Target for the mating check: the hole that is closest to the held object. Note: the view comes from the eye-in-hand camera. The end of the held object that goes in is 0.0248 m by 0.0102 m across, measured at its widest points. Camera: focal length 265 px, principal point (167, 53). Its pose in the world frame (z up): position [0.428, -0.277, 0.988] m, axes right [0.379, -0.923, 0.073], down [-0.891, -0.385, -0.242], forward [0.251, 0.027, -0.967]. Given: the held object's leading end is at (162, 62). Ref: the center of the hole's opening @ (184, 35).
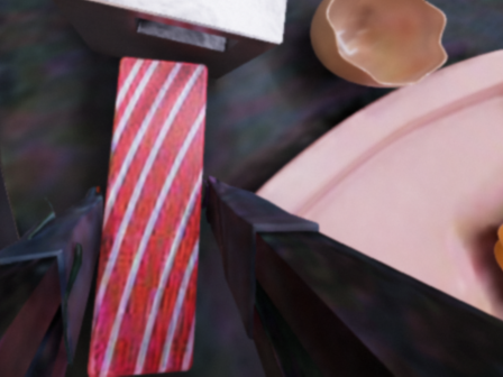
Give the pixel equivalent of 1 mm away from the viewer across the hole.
1.3
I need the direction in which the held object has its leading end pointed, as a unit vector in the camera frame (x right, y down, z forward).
[0.08, -0.98, 0.16]
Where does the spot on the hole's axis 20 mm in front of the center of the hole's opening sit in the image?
(167, 114)
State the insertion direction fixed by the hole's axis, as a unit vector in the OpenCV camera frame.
[0.21, -0.94, 0.25]
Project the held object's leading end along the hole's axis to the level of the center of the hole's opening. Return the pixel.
(166, 46)
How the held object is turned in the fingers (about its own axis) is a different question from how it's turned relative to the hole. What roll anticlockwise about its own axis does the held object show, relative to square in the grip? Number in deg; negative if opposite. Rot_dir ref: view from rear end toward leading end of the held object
-6
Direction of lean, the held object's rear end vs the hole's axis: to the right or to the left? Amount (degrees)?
Right, 8°
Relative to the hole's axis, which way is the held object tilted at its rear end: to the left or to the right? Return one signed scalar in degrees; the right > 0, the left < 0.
8
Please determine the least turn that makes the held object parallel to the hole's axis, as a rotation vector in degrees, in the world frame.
[-1, 5, -8]
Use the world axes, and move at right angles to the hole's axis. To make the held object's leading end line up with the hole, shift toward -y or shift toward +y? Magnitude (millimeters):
-y, 4 mm
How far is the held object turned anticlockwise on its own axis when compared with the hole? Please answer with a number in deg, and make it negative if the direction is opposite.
-5
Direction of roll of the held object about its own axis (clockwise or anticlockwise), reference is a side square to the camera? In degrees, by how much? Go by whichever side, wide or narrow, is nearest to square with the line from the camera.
Clockwise, 8°
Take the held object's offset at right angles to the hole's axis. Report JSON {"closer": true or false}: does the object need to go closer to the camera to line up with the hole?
{"closer": true}
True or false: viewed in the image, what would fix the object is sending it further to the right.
True
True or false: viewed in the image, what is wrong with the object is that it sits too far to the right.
False
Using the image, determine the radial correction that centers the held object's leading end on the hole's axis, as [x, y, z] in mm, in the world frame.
[0.7, -3.6, 12.7]
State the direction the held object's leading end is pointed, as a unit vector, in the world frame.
[0.95, 0.31, 0.08]
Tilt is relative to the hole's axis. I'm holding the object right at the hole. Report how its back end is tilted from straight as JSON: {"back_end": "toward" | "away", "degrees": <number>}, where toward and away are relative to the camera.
{"back_end": "away", "degrees": 5}
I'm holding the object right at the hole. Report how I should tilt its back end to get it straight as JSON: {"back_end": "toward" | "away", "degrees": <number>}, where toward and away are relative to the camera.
{"back_end": "toward", "degrees": 5}
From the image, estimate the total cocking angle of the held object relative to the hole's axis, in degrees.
9°
